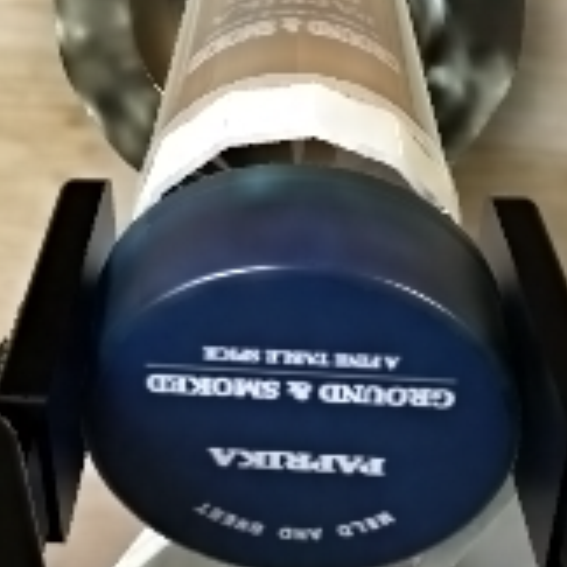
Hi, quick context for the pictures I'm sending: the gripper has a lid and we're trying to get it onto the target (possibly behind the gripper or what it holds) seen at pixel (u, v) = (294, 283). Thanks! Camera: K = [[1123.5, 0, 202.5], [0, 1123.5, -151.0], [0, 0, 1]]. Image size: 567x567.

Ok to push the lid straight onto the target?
Not yet. Tilt the lid's tail end 10 deg nearer to the camera, pivoting on its leading end. Move the lid 2 mm nearer to the camera. Then slide it straight on.
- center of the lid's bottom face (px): [296, 325]
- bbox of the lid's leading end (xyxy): [94, 162, 503, 466]
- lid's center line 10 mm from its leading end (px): [296, 391]
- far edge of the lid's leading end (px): [297, 466]
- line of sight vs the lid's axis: 47 deg
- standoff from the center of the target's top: 6 mm
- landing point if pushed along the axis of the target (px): [295, 295]
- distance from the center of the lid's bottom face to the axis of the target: 2 mm
